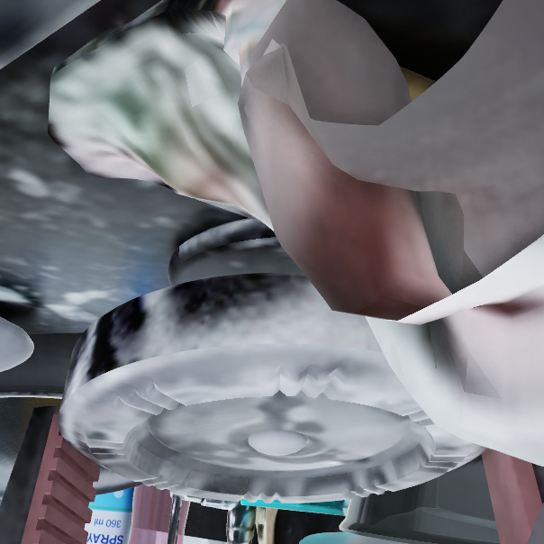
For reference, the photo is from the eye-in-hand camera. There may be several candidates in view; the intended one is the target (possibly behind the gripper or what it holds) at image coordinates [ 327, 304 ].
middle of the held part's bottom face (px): [277, 384]
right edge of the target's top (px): [490, 313]
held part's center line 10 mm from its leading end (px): [277, 435]
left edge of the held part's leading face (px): [79, 385]
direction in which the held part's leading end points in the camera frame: [0.01, -0.81, 0.58]
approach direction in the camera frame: [0.08, -0.93, 0.36]
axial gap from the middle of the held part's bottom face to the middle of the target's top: 20 mm
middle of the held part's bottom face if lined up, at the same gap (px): [323, 395]
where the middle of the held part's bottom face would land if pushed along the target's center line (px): [283, 288]
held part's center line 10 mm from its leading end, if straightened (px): [273, 438]
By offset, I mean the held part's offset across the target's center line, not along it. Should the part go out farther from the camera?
Yes
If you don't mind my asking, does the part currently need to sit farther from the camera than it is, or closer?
farther
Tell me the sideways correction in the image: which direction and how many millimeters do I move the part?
Right, 9 mm
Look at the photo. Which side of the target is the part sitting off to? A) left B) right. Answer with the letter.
A
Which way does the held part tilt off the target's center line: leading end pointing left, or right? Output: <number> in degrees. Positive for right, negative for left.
-4.7
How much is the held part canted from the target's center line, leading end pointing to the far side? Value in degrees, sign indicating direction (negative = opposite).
14.0
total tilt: 14.8°
